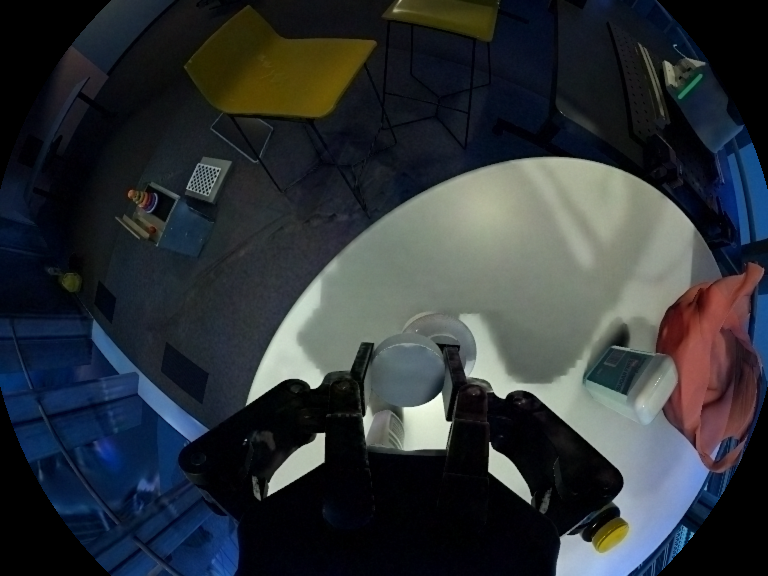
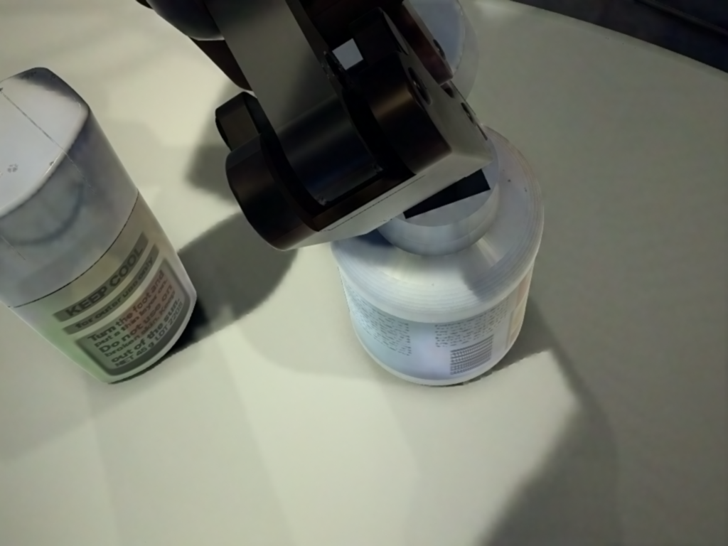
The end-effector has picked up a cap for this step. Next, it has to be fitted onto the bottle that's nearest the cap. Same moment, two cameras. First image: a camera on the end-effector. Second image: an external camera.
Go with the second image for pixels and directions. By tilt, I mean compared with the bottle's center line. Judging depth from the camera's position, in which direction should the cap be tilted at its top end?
Away from the camera's position

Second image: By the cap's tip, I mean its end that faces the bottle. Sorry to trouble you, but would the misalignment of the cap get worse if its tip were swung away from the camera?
Yes

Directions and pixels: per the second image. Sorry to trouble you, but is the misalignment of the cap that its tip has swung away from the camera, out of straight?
Yes

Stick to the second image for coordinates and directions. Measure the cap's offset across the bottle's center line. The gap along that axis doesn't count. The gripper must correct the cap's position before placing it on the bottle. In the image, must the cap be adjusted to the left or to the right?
To the right

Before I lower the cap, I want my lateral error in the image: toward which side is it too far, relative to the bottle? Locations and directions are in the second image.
The left.

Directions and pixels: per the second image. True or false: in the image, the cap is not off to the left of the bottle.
False

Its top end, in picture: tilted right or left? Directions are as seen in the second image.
left

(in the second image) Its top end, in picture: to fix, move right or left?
right

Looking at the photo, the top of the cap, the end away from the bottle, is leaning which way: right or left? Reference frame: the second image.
left

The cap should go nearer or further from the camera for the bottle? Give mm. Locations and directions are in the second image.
Nearer, 18.3 mm.
